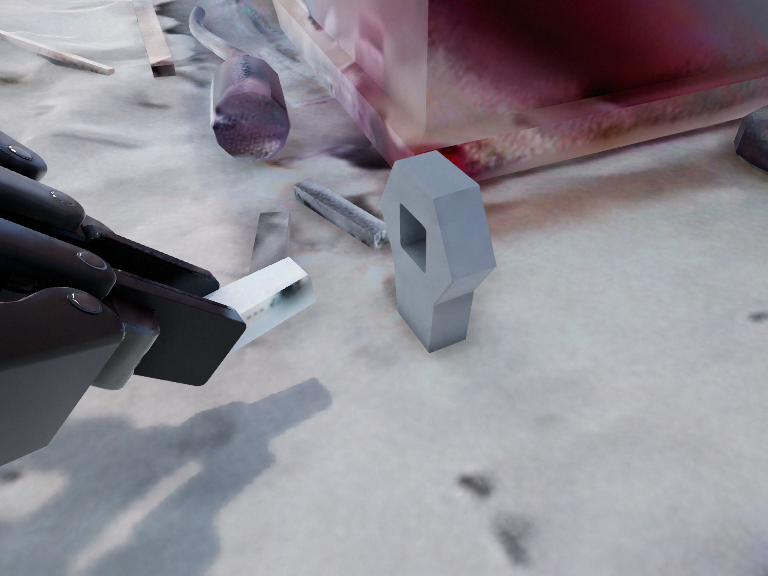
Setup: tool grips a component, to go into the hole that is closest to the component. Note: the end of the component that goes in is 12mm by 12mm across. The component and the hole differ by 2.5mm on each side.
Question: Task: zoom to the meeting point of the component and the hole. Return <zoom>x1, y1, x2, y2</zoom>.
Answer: <zoom>180, 160, 450, 430</zoom>
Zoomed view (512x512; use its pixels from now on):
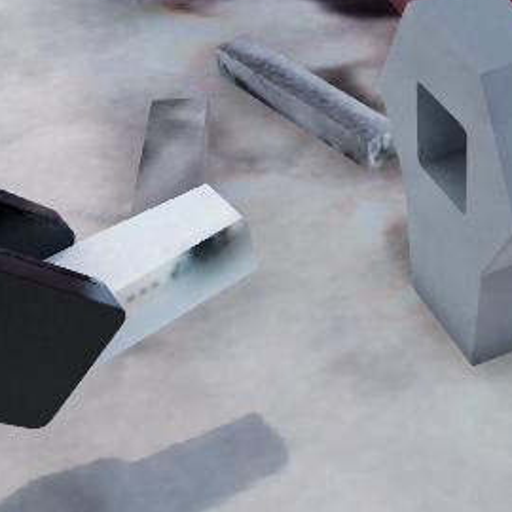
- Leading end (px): (236, 224)
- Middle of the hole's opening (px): (441, 147)
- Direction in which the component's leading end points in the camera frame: [0.82, -0.47, 0.33]
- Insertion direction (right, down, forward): [0.90, -0.31, 0.32]
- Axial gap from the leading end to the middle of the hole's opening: 35.9 mm
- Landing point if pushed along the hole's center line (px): (441, 157)

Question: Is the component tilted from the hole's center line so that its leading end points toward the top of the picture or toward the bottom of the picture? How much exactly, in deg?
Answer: Up, 10.0°

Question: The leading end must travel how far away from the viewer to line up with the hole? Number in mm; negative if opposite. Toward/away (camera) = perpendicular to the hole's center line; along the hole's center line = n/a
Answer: -1.1
